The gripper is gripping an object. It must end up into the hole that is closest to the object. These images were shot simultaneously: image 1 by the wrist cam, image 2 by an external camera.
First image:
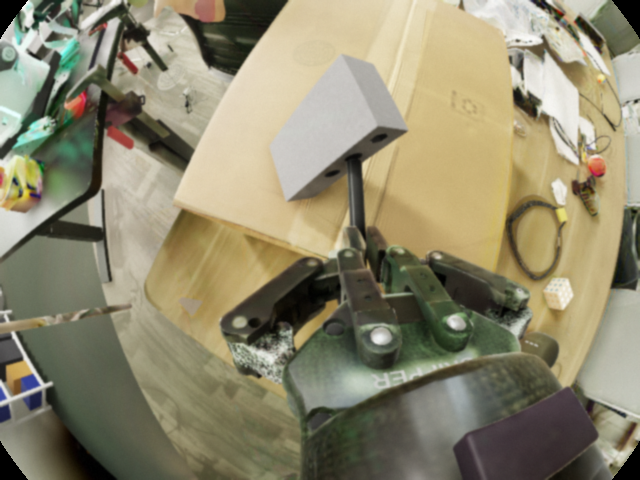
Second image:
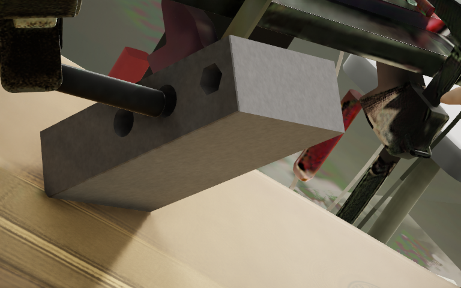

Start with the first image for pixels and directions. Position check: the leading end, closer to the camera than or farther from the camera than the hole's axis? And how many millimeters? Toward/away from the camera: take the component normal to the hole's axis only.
2.1 mm farther
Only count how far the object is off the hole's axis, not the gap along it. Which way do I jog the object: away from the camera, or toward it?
toward
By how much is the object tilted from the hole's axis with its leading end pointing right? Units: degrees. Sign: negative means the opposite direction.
16
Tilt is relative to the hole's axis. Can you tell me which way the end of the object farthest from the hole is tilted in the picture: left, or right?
Left
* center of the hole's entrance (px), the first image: (353,157)
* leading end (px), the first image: (353,160)
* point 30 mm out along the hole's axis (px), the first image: (368,197)
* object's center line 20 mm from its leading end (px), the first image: (355,188)
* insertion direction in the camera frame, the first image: [-0.31, -0.95, 0.08]
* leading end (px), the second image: (161,105)
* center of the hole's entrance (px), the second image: (165,101)
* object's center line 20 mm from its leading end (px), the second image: (115,92)
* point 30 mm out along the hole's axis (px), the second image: (105,89)
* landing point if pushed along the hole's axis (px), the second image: (163,105)
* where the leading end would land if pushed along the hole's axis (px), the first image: (353,158)
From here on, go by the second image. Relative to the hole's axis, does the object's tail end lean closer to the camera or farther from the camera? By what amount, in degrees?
16° farther
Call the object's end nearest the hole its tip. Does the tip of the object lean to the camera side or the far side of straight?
It leans to the camera side, by 16°.
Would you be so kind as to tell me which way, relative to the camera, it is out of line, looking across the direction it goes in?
Away from the camera
